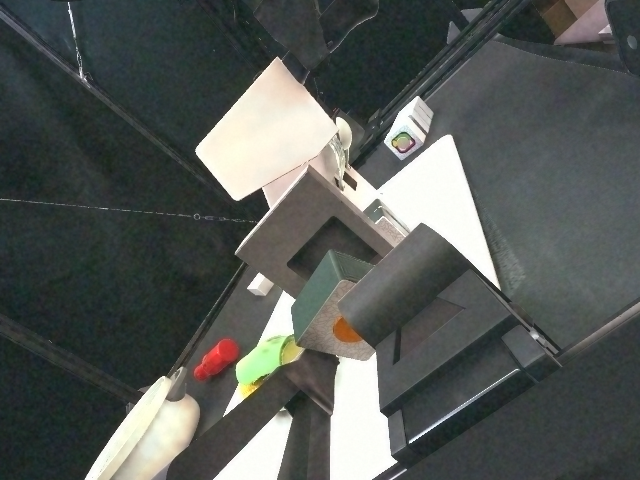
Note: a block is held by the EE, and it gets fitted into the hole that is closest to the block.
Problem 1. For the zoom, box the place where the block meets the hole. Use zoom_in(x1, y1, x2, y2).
zoom_in(230, 130, 450, 350)
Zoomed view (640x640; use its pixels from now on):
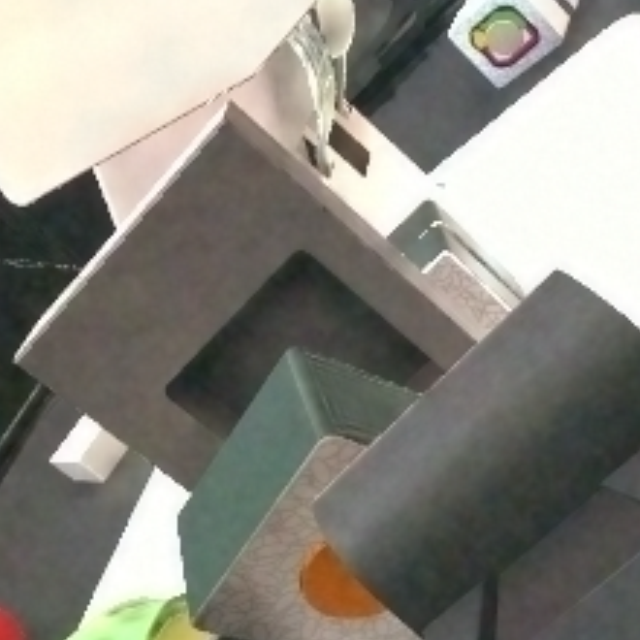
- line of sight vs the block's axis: 44°
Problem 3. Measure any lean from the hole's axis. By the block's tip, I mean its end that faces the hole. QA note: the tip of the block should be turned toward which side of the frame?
Right
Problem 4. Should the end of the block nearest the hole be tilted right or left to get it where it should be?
right
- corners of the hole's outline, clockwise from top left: (300, 245), (454, 379), (311, 509), (160, 392)
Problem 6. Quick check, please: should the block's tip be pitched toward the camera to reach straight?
No
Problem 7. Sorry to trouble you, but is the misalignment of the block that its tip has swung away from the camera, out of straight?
No
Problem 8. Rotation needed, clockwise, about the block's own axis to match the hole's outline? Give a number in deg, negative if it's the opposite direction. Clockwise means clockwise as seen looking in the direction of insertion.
12
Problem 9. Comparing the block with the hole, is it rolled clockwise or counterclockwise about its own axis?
counterclockwise
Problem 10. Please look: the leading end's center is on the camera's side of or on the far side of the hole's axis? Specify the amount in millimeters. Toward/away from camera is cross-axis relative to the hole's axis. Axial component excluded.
far side, 1.1 mm
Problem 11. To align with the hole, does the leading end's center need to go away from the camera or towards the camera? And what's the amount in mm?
towards, 1.1 mm
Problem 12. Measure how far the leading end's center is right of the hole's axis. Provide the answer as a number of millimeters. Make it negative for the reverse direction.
2.4
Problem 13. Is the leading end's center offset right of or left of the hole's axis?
right
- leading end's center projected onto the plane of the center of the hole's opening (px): (320, 390)
